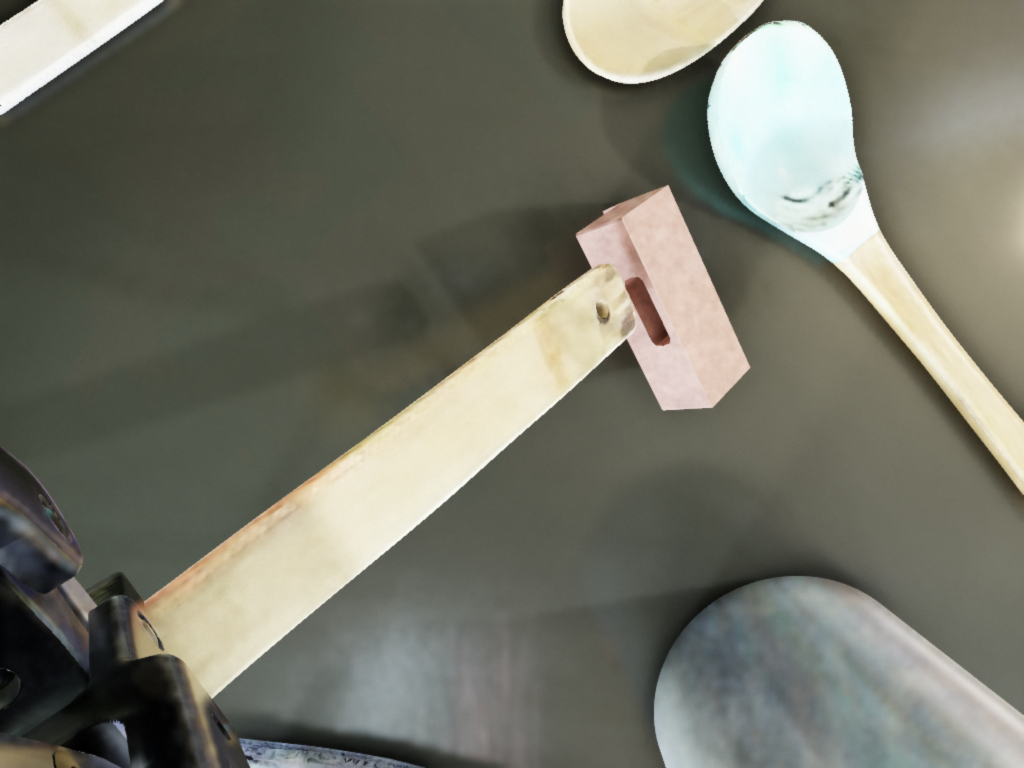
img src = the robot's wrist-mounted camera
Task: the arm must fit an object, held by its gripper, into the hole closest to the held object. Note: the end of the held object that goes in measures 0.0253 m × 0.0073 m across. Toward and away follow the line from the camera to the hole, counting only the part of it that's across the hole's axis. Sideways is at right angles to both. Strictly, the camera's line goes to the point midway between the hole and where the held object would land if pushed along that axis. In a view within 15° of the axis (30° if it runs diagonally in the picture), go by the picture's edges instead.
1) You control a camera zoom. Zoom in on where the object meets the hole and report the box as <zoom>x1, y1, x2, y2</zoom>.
<zoom>400, 190, 710, 500</zoom>
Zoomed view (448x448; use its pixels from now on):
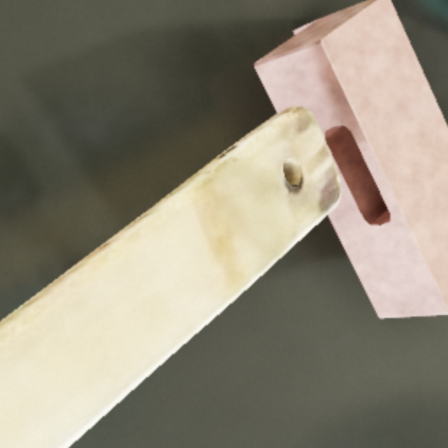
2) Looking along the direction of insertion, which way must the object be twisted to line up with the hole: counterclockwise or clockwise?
counterclockwise
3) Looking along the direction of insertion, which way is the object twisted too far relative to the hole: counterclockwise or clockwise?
clockwise
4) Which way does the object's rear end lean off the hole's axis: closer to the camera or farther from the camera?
Closer
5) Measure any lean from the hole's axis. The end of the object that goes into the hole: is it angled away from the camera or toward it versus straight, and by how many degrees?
Away from the camera, 10°
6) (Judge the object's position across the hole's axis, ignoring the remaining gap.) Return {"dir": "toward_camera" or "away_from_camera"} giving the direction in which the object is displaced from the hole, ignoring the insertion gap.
{"dir": "toward_camera"}
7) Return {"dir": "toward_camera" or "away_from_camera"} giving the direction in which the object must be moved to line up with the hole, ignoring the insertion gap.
{"dir": "away_from_camera"}
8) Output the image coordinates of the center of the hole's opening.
[357, 176]
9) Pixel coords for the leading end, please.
[320, 150]
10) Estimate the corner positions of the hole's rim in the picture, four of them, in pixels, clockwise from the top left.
[320, 130], [347, 123], [394, 223], [367, 227]
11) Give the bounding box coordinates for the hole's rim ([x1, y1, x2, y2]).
[320, 123, 394, 227]
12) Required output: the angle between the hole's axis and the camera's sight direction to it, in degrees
47
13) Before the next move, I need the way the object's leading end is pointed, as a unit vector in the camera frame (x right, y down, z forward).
[0.58, -0.47, 0.67]
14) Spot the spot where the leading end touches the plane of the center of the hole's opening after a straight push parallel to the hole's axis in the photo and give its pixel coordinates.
[343, 131]
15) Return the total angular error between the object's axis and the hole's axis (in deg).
10
